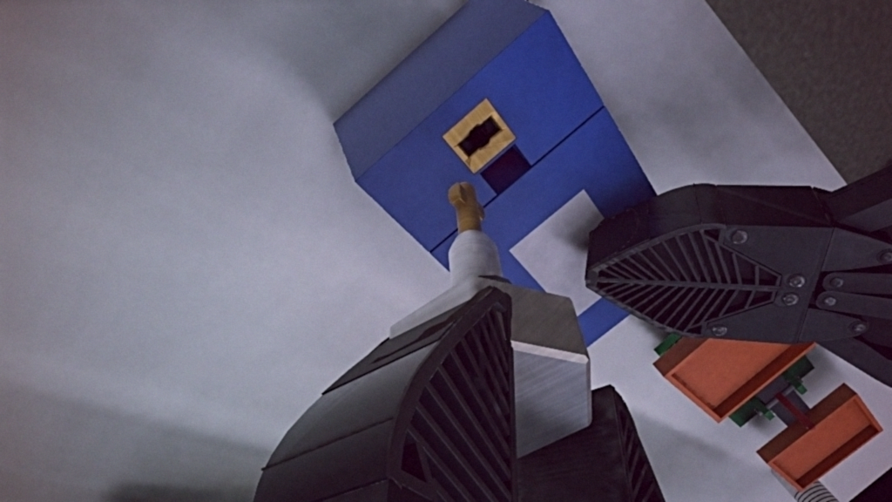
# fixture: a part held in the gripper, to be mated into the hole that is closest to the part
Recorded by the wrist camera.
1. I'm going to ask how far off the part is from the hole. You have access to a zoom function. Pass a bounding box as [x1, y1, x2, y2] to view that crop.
[340, 80, 560, 300]
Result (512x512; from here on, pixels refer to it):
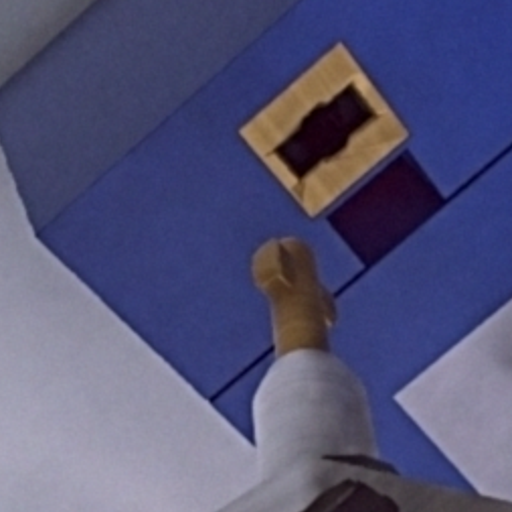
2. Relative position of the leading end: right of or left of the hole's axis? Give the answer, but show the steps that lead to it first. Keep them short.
Leading end at (288, 246), hole at (326, 133)
Gap along the axis ≈ 22.7 mm
Pushed straight in, it lands at (235, 174)
Its miss has a component of 90.8 px left
Scale that way ≈ 7.1 px/mm
Offset = 90.8 / 7.1 = 12.8 mm
Final answer: Left
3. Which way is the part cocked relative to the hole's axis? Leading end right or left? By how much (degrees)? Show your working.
Leading end at (288, 246)
30 mm back along its center line: (311, 411)
If it were straight, that would be at (380, 371)
The difference has a component of 64.9 px left
At about 9.22 px/mm, that's 64.9 / 9.22 = 7.0 mm
Its tail end leans asin(7.0 / 30) = 13° that way, so its leading end points right
Final answer: 13 deg right
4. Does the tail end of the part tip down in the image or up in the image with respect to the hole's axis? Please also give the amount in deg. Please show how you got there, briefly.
Leading end at (288, 246)
30 mm back along its center line: (311, 411)
If it were straight, that would be at (380, 371)
The difference has a component of 35.1 px down in the image
At about 8.22 px/mm, that's 35.1 / 8.22 = 4.3 mm
Its tail end leans asin(4.3 / 30) = 8° that way, so its leading end points up in the image
Final answer: 8 deg down
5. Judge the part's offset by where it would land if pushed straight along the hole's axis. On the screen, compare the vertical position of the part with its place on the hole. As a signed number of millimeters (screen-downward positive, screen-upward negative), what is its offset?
+4.4 mm
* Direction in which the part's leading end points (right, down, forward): [-0.05, -0.65, 0.76]
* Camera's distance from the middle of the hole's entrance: 18.4 cm
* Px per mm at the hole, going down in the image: 7.1
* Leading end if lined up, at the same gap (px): (389, 200)
